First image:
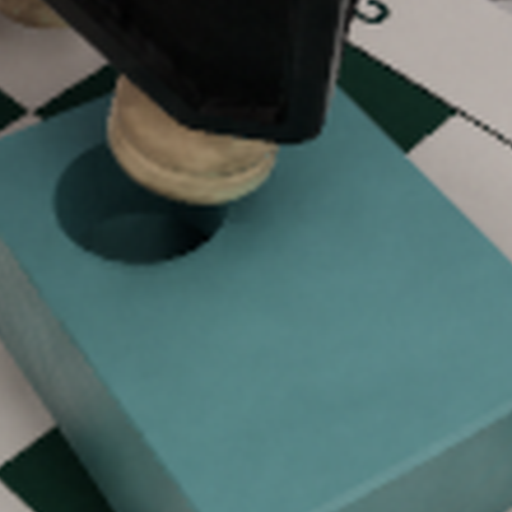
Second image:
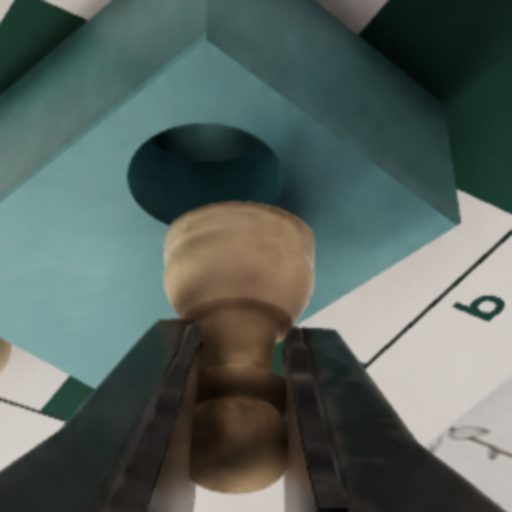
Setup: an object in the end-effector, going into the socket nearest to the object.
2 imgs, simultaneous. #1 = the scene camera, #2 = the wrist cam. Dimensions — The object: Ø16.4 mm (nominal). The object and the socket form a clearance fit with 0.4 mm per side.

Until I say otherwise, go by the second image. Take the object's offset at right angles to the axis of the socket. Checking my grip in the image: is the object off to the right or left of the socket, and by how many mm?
Right, 3.9 mm

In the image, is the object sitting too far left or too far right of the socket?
Right

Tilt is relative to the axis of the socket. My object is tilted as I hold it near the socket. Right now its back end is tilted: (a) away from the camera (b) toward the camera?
a

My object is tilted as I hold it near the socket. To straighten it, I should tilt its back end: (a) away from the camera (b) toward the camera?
b

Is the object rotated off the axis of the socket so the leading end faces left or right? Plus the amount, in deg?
Right, 1°

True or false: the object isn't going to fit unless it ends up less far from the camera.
True

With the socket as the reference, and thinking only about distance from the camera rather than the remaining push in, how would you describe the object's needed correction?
Closer to the camera
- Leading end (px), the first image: [192, 139]
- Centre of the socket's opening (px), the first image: [141, 197]
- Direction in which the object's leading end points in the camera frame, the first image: [-0.17, 0.68, 0.71]
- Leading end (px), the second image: [239, 240]
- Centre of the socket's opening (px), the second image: [205, 179]
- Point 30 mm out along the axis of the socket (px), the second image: [198, 408]
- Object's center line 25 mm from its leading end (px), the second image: [234, 457]
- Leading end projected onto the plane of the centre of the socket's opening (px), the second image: [240, 205]
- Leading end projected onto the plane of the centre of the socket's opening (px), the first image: [192, 178]
